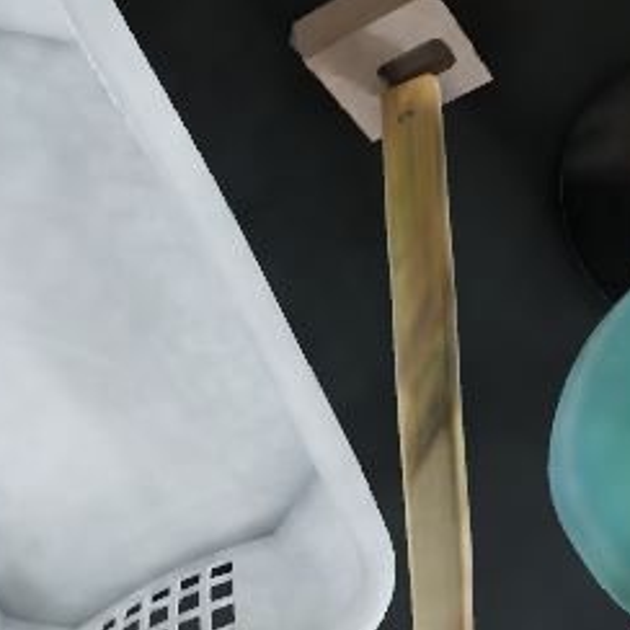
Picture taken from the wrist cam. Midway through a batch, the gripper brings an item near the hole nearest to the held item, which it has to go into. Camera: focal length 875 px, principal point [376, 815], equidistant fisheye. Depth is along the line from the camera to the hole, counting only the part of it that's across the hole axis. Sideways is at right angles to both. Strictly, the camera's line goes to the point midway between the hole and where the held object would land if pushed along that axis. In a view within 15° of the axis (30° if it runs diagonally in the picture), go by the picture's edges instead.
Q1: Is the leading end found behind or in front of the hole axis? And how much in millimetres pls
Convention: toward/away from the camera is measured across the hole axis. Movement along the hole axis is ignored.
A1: 5 mm behind
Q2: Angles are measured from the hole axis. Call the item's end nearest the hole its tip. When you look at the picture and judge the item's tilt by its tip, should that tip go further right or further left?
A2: The tip should go further left.
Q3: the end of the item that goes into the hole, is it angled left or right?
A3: right
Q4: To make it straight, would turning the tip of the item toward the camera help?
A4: No
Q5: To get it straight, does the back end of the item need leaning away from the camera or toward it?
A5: Toward the camera
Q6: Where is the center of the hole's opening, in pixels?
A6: [416, 66]
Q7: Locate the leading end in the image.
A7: [409, 86]
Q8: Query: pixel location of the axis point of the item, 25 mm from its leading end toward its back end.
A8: [412, 133]
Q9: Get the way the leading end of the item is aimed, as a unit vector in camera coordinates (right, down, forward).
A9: [-0.01, -1.00, 0.09]
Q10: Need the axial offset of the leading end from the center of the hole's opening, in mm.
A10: 2
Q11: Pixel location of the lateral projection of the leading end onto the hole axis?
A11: [417, 68]
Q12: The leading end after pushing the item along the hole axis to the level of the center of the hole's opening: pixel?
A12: [408, 84]
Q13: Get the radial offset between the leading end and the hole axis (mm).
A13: 7
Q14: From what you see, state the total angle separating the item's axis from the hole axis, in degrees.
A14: 14
